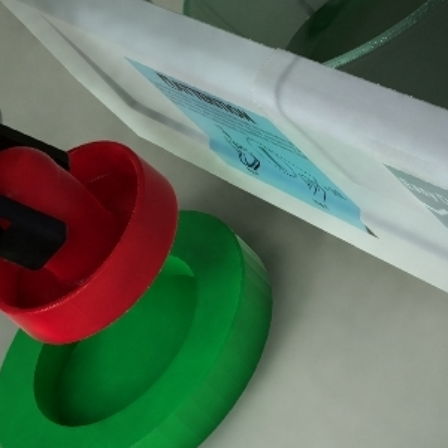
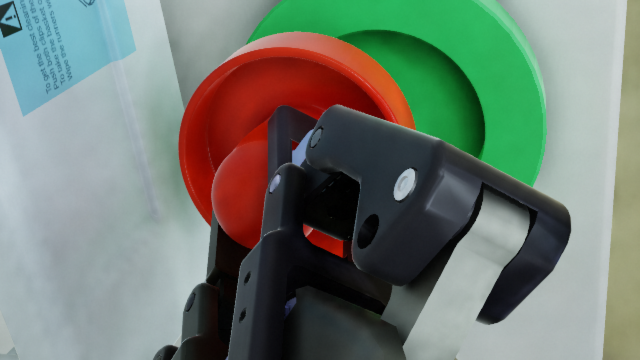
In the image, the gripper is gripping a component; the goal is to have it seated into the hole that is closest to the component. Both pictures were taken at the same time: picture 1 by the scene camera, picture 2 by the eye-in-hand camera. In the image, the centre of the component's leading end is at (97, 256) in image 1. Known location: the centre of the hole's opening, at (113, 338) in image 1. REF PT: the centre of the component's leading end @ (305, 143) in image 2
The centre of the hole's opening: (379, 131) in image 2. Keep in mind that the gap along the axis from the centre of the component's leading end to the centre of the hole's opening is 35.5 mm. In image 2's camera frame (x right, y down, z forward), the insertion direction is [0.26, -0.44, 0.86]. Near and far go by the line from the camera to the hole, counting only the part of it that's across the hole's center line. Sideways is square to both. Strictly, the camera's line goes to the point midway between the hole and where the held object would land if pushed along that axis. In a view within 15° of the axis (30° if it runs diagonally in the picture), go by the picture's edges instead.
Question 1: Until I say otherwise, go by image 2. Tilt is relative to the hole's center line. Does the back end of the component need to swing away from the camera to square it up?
Yes
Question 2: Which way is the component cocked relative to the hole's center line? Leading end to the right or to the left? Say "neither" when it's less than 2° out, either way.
neither
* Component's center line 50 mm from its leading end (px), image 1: (7, 179)
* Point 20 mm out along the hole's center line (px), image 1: (80, 307)
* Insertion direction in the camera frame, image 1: [0.60, 0.58, 0.55]
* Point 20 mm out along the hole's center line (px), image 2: (368, 153)
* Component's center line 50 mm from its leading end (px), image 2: (260, 206)
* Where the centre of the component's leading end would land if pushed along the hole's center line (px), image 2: (331, 106)
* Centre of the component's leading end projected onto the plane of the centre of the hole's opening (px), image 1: (156, 311)
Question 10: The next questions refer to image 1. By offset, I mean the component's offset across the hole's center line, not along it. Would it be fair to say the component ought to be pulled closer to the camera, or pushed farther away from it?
pushed
